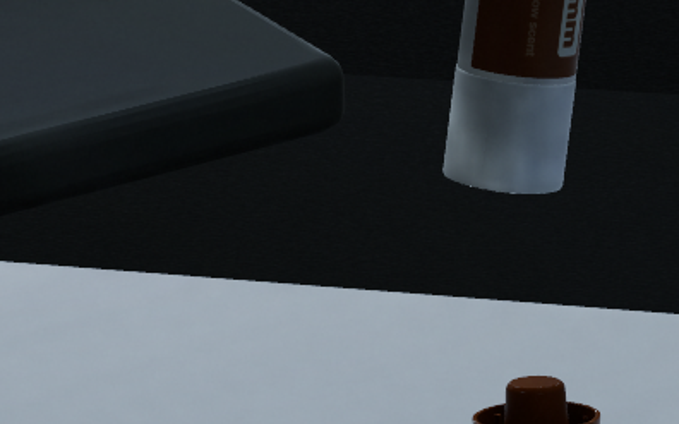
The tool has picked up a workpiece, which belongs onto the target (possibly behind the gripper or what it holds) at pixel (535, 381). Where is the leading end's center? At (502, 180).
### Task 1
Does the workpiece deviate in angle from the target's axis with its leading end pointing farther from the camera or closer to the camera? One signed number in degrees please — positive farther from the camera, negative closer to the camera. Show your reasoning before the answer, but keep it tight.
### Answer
If it were straight, the workpiece would be seen about 78° from end-on
It's seen about 78° from end-on
Its upper end leans 78 - 78 = 0°
Answer: 0
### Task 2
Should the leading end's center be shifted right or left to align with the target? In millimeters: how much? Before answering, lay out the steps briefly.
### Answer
Leading end at (502, 180), target at (535, 381)
Gap along the axis ≈ 31.4 mm
Pushed straight on, it lands at (509, 388)
Its miss has a component of 26.2 px left
Scale that way ≈ 6.74 px/mm
Offset = 26.2 / 6.74 = 3.9 mm
Answer: 3.9 mm right
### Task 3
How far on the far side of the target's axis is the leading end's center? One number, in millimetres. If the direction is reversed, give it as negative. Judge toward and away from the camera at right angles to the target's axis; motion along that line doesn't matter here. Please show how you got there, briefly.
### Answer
Leading end at (502, 180), target at (535, 381)
Gap along the axis ≈ 31.4 mm
Pushed straight on, it lands at (509, 388)
Its miss has a component of 5.6 px closer to the camera
Scale that way ≈ 1.63 px/mm
Offset = 5.6 / 1.63 = 3.4 mm
Answer: -3.4
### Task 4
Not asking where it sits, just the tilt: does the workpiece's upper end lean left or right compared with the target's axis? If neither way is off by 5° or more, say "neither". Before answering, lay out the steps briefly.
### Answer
Leading end at (502, 180)
20 mm back along its center line: (519, 47)
If it were straight, that would be at (498, 46)
The difference has a component of 21.2 px right
At about 6.84 px/mm, that's 21.2 / 6.84 = 3.1 mm
Its upper end leans asin(3.1 / 20) = 9° that way, so its leading end points left
Answer: Right
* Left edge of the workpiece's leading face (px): (442, 173)
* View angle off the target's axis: 76°
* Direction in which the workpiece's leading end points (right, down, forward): [-0.11, 0.96, 0.24]
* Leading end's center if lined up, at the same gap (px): (528, 174)
